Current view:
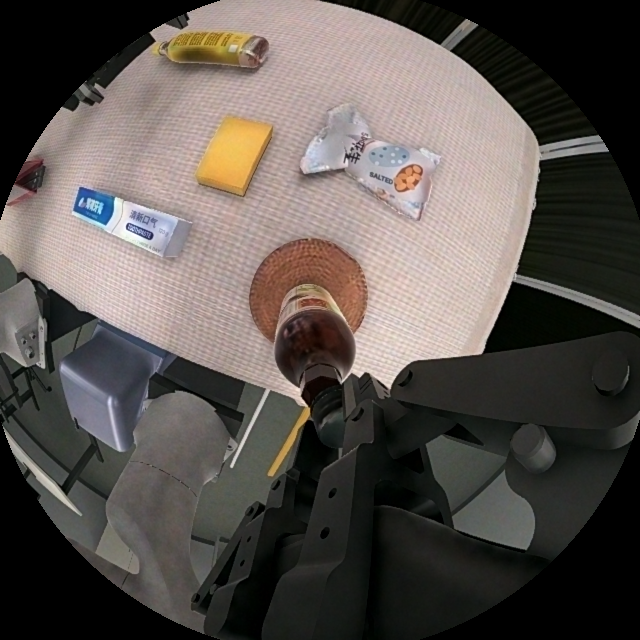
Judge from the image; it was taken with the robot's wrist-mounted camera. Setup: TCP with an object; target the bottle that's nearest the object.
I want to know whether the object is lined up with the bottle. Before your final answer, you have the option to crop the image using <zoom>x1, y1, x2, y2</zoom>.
<zoom>270, 320, 400, 450</zoom>
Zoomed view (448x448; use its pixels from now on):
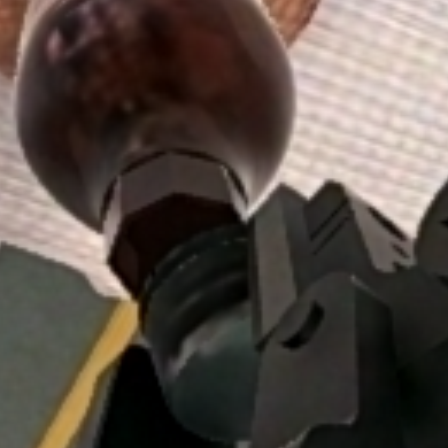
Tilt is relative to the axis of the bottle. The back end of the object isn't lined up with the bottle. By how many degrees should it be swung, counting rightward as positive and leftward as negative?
-7°
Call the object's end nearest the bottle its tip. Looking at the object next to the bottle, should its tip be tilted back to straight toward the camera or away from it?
Its tip should be tilted back away from the camera.
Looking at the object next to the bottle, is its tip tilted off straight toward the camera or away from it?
Its tip is tilted off toward the camera.
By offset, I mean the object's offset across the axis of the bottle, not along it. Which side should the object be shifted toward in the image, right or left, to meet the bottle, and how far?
Left, 6.1 mm
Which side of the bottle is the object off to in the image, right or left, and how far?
Right, 6.1 mm
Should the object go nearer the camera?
Yes
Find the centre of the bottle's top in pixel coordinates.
(183, 255)
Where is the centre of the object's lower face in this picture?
(233, 298)
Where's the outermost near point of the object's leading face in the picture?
(219, 226)
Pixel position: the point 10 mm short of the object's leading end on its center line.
(253, 343)
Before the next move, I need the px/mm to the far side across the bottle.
5.0
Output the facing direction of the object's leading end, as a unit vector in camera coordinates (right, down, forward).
[-0.23, -0.35, 0.91]
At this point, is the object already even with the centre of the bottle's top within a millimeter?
No
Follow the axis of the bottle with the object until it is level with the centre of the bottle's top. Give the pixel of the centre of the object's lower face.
(226, 272)
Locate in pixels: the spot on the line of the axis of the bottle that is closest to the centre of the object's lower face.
(187, 281)
